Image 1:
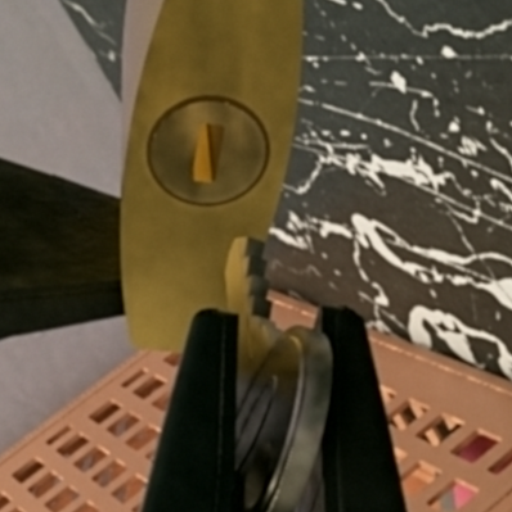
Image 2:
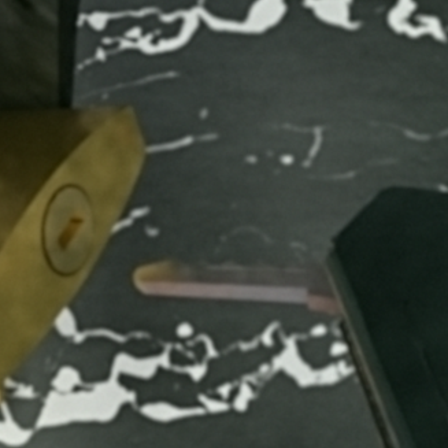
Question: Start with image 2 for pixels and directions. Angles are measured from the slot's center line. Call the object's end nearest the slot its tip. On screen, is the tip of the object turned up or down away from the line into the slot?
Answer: down
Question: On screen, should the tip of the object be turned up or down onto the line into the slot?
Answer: up
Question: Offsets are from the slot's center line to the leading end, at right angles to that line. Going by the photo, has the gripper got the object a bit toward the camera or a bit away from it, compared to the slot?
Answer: A bit toward the camera, 1 mm.
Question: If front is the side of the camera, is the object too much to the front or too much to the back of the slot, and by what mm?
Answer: Too much to the front, 1 mm.
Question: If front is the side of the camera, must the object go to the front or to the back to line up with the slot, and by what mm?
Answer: To the back, 1 mm.
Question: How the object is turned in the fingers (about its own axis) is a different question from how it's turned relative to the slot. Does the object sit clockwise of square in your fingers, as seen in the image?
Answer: Yes
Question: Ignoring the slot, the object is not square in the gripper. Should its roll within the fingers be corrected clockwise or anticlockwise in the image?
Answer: Anticlockwise
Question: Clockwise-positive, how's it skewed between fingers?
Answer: +11.7°
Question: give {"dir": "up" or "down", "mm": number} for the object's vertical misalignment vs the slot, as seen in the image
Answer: {"dir": "down", "mm": 5}
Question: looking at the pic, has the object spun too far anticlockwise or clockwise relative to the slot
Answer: clockwise
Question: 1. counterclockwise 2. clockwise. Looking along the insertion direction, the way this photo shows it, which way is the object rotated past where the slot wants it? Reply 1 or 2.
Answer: 2
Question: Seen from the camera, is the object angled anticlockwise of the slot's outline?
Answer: No
